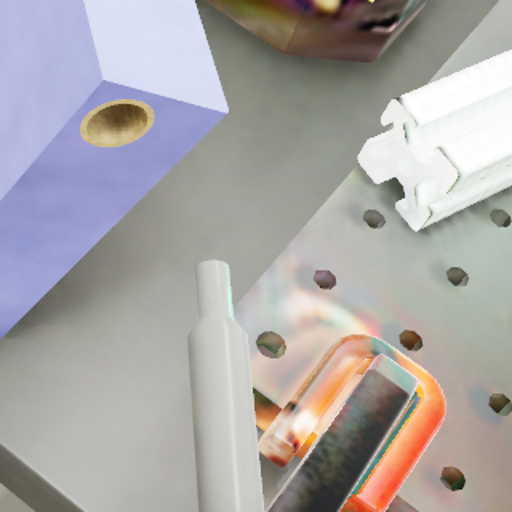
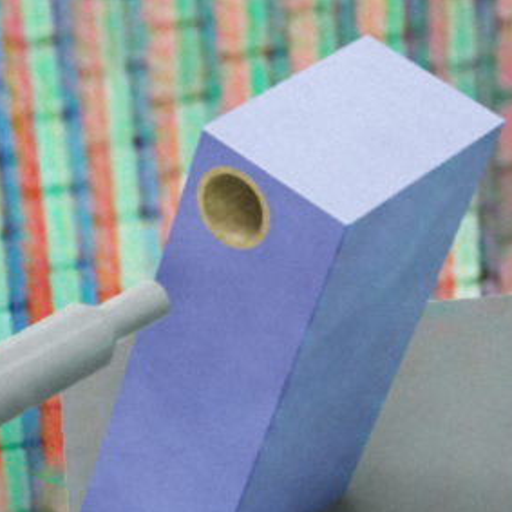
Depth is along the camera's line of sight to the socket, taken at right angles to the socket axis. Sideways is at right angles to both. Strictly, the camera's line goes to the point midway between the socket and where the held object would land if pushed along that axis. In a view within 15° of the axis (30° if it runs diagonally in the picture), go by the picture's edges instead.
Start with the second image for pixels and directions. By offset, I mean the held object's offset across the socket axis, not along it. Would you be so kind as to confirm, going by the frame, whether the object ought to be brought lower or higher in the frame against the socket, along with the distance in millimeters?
Higher, 5.3 mm

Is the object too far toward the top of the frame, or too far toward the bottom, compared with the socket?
Too far toward the bottom

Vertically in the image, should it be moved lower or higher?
Higher

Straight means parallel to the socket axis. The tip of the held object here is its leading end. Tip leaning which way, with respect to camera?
Toward the camera.

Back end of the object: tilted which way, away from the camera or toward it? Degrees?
Away from the camera, 9°

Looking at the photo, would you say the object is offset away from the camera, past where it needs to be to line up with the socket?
No

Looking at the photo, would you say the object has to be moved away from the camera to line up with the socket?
Yes
